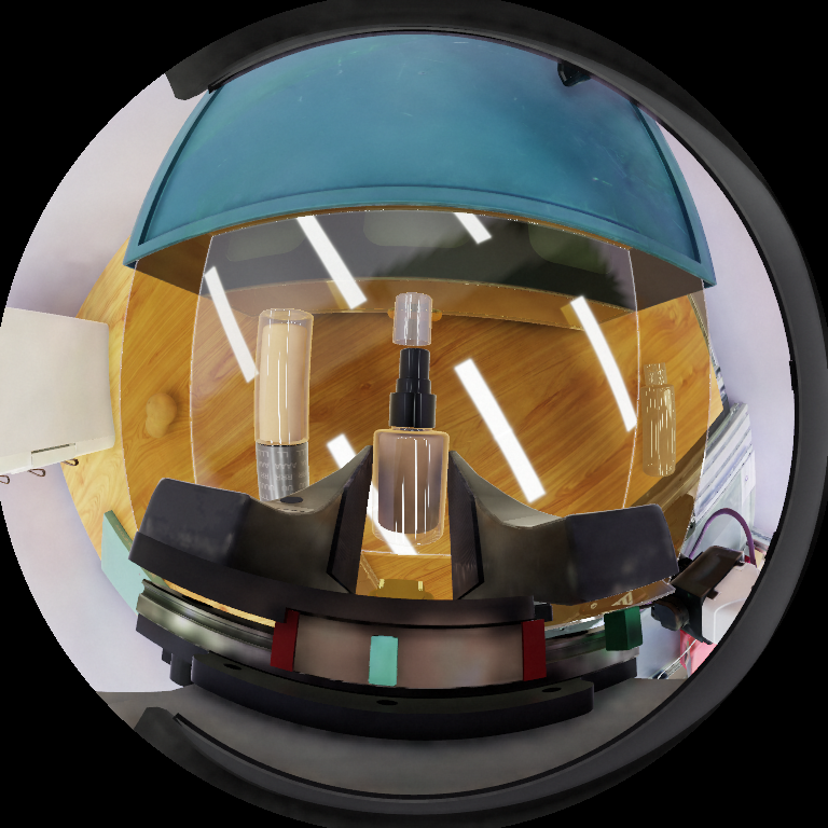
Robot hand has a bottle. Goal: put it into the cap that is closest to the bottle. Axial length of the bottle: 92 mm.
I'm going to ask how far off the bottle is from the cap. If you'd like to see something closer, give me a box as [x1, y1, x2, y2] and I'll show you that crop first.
[360, 320, 510, 470]
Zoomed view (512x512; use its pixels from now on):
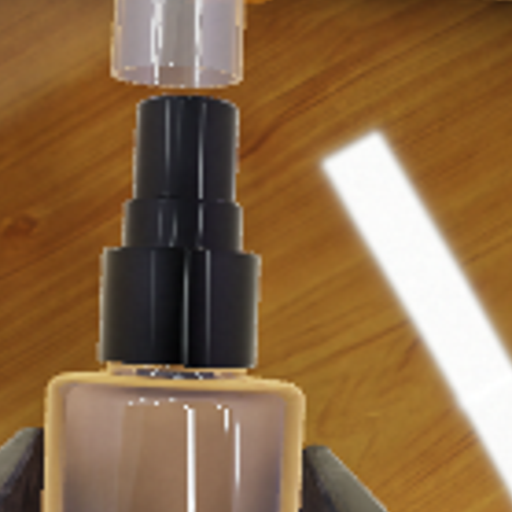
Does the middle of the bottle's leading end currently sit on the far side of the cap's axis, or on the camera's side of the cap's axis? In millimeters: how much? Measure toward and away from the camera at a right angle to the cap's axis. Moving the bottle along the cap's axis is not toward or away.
Unclear from this view: somewhere between 7.0 mm to the camera's side and 7.0 mm to the far side. A closer look or another angle would help.
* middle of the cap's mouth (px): x=176, y=77
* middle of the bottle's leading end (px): x=187, y=104
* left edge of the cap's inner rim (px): x=116, y=74
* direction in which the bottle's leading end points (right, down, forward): [0.04, -1.00, 0.00]
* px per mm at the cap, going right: 6.8
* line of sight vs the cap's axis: 80°
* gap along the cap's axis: 4.4 mm
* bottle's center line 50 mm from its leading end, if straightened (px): x=173, y=446
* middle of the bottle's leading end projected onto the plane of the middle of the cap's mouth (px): x=189, y=75
